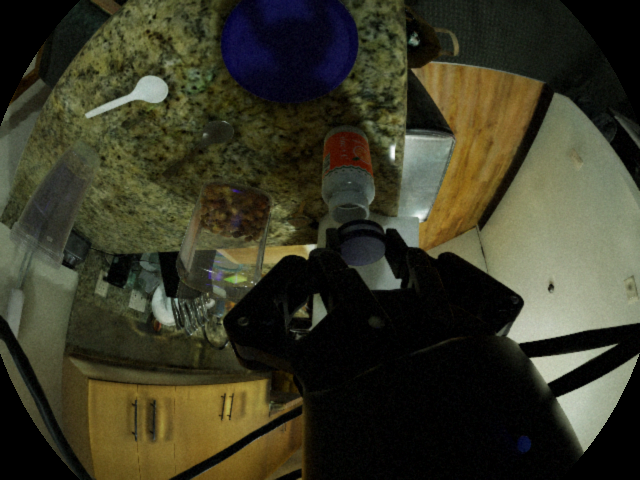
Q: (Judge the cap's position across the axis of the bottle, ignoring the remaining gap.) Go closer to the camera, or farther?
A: Farther.

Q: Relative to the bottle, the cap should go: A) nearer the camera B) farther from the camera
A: B

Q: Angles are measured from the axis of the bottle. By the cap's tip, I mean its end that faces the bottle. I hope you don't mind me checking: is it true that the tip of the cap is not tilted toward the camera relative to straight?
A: Yes

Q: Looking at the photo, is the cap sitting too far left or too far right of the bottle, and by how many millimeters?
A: Too far right, 7.7 mm

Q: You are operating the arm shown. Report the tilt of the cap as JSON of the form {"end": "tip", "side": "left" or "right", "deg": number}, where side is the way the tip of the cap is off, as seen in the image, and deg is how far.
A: {"end": "tip", "side": "left", "deg": 3.6}

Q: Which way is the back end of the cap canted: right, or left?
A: It's canted right.

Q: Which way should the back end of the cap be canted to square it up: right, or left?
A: It should be canted left.
